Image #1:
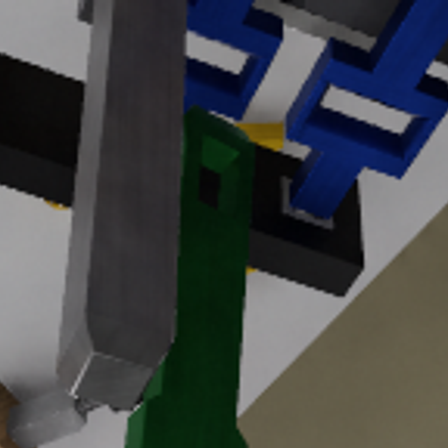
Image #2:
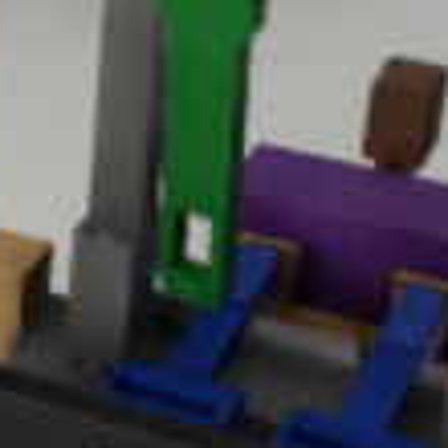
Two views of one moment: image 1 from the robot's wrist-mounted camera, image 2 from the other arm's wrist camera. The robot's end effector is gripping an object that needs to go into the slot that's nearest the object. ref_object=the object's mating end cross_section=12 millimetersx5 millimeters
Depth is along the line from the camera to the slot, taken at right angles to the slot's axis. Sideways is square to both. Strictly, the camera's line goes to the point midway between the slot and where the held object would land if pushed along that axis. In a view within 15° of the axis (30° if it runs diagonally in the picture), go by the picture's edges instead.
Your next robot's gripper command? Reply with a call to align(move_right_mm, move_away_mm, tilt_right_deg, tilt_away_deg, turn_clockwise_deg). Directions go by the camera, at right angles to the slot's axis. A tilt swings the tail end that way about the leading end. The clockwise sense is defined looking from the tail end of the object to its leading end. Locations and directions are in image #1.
align(-2.8, 1.9, 3, -6, -10)
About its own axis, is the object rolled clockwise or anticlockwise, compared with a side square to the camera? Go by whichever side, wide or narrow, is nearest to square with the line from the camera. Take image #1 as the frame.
Clockwise
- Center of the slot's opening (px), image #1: x=198, y=59
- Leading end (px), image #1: x=215, y=120
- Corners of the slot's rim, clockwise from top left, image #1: x=155, y=21, x=259, y=59, x=240, y=96, x=138, y=60
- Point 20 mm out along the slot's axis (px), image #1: x=196, y=139
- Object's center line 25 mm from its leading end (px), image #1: x=204, y=246
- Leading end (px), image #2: x=194, y=302
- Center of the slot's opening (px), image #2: x=170, y=394
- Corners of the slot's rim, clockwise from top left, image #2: x=127, y=370, x=227, y=399, x=215, y=418, x=114, y=389
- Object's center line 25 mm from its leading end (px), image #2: x=201, y=183
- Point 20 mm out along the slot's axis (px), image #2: x=179, y=297
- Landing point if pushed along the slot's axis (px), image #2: x=185, y=389
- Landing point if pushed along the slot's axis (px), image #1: x=216, y=48
